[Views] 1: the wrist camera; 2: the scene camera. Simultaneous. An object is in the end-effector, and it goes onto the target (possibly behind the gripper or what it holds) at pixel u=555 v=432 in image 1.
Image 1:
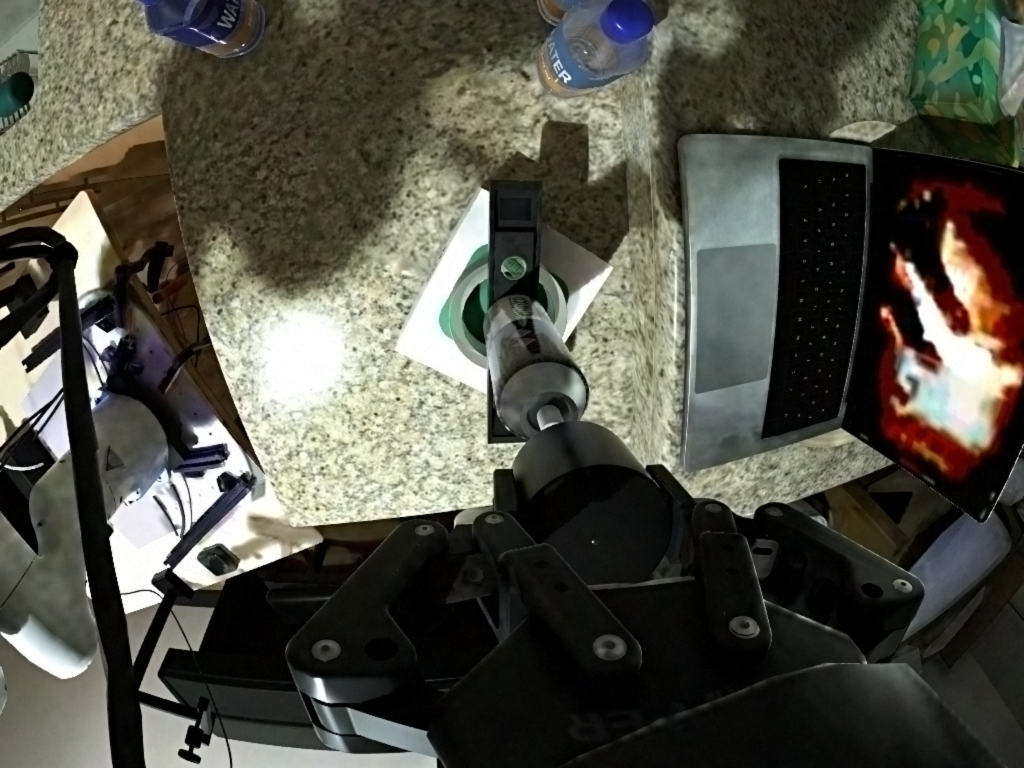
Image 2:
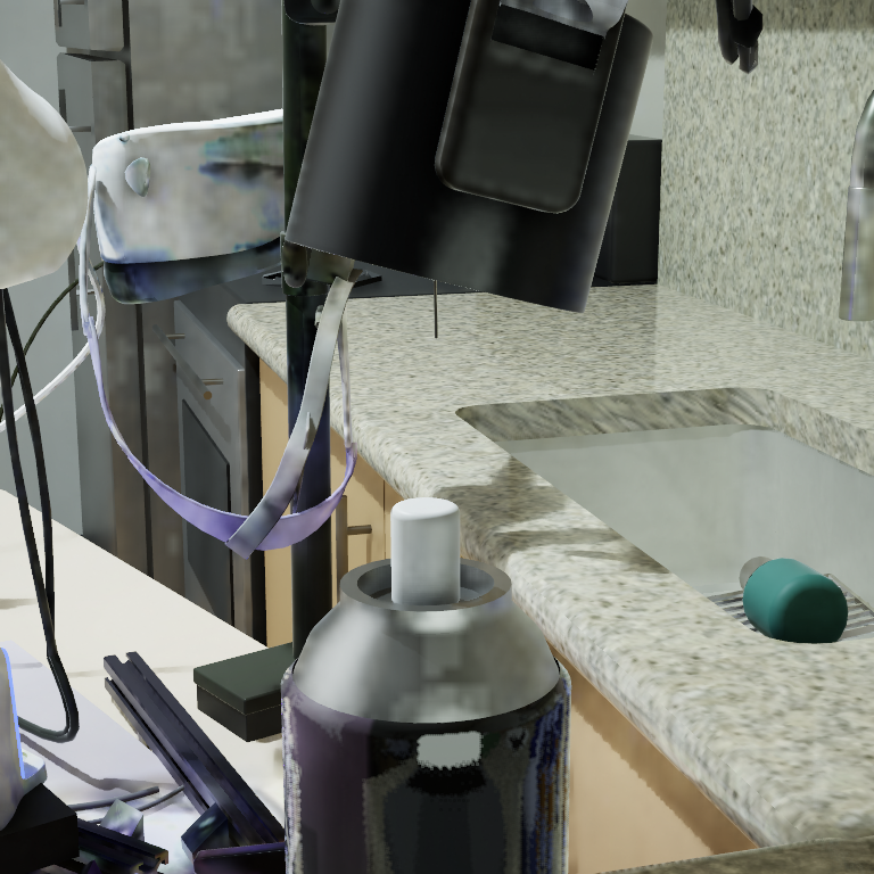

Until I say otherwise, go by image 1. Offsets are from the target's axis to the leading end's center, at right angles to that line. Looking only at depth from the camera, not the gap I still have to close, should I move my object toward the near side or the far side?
Toward the far side.
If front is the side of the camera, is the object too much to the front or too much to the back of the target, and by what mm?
Too much to the front, 1.7 mm.
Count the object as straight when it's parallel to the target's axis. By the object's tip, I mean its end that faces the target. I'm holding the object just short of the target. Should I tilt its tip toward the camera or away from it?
Toward the camera.
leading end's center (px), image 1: (572, 481)
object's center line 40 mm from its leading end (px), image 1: (592, 529)
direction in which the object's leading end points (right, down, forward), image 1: [-0.04, -0.20, 0.98]
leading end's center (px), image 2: (434, 277)
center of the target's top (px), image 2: (425, 505)
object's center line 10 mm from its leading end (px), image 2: (448, 218)
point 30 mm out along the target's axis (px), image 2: (425, 333)
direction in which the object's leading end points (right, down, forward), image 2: [-0.24, 0.96, 0.12]
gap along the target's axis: 39.4 mm
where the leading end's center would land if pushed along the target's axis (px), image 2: (434, 503)
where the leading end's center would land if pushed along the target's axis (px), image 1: (554, 430)
